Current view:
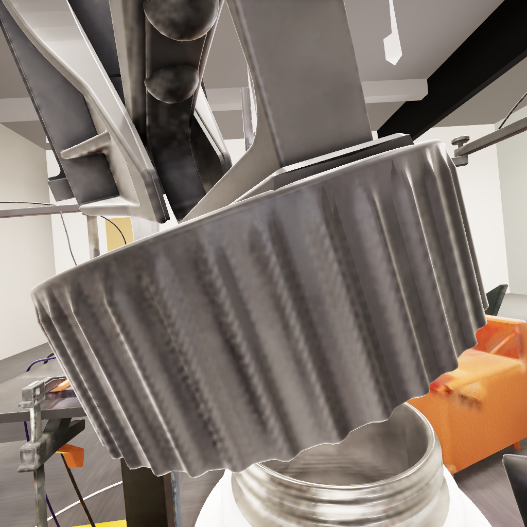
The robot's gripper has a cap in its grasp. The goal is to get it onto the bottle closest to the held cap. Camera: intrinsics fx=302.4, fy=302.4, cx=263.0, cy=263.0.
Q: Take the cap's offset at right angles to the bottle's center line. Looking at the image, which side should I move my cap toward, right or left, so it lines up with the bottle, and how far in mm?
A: Right, 10 mm
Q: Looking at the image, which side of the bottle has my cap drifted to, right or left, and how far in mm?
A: Left, 10 mm
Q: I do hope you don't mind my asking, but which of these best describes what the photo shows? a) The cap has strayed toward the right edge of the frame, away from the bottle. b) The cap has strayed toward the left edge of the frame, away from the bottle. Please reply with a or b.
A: b
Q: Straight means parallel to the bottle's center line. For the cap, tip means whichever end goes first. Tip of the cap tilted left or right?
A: Right
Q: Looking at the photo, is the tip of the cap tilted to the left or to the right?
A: To the right.
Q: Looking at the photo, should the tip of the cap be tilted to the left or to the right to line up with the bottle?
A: To the left.
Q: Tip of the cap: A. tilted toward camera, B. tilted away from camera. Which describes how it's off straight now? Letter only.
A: B
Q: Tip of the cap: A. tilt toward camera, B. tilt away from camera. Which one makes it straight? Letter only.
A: A
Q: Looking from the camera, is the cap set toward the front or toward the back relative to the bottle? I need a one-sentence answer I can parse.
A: It is set toward the front.
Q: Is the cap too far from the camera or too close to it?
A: Too close to the camera, by 33 mm.
